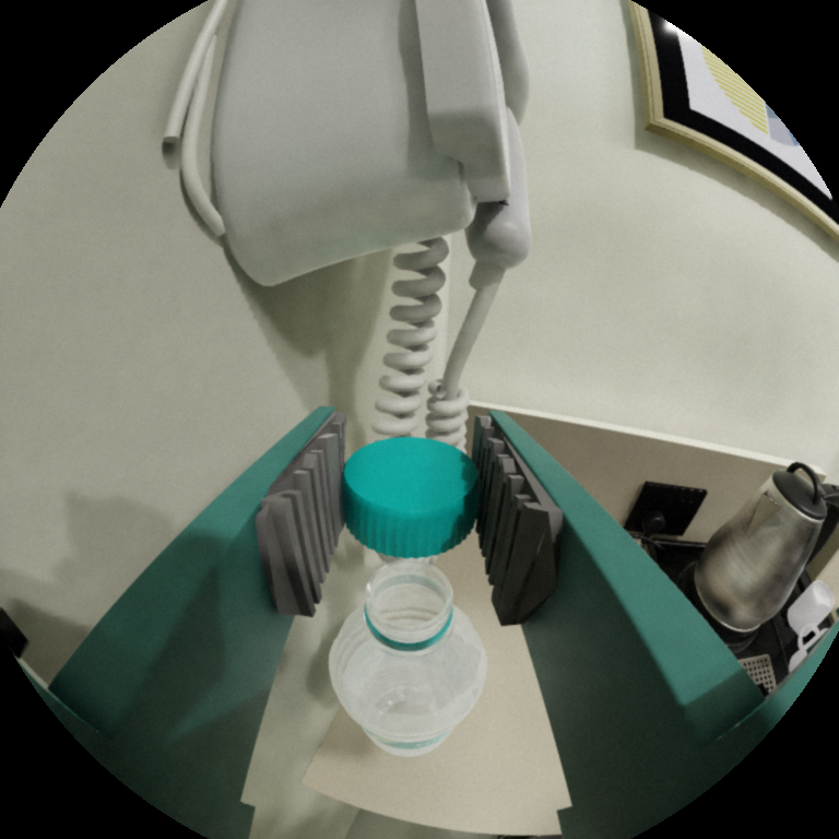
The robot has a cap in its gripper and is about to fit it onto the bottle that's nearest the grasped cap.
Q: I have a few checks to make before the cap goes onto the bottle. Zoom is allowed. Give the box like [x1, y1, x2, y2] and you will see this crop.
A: [280, 430, 540, 690]
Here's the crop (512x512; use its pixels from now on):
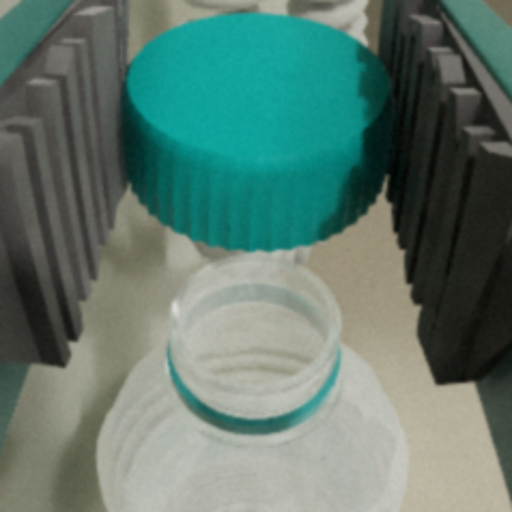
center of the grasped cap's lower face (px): (256, 155)
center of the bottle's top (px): (254, 316)
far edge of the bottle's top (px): (255, 250)
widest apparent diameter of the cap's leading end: 261 px
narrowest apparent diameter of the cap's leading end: 169 px
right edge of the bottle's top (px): (342, 316)
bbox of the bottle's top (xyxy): [166, 250, 342, 392]
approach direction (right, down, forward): [-0.03, 0.89, 0.46]
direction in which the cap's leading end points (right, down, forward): [-0.04, 0.91, 0.41]
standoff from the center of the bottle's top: 36 mm
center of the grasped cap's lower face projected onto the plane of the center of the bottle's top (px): (253, 313)
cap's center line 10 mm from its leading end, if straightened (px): (257, 90)
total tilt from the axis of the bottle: 3°
